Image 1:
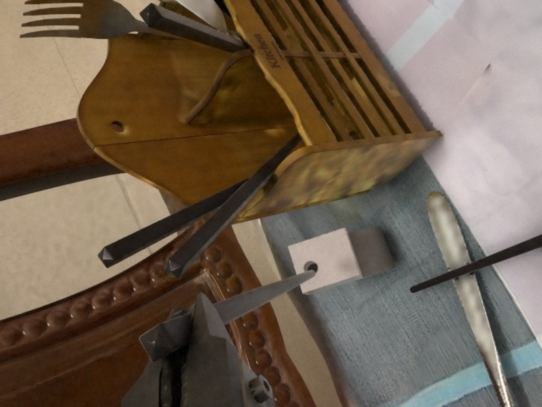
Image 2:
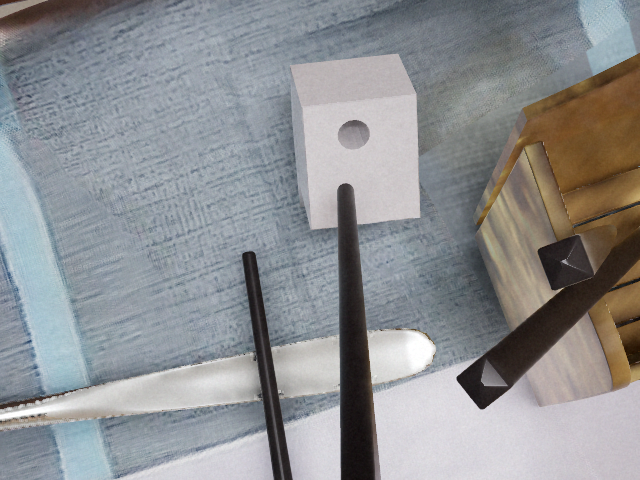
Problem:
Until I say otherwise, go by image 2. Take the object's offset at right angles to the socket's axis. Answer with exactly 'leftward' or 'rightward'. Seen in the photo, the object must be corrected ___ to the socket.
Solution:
rightward
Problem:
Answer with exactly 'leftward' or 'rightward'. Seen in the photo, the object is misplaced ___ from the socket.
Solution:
leftward
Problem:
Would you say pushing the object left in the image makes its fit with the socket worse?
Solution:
Yes
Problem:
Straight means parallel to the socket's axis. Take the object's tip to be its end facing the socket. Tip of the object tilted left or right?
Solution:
Right
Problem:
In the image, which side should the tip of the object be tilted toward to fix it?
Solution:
Left
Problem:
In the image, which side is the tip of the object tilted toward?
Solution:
Right
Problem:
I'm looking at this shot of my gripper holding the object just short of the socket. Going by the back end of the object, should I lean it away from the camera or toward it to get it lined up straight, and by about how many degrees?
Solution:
Away from the camera, 6°
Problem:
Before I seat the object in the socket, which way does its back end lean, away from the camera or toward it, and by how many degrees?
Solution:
Toward the camera, by 6 degrees.
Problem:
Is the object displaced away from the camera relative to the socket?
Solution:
Yes
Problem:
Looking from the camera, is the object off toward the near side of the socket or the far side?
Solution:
Far side
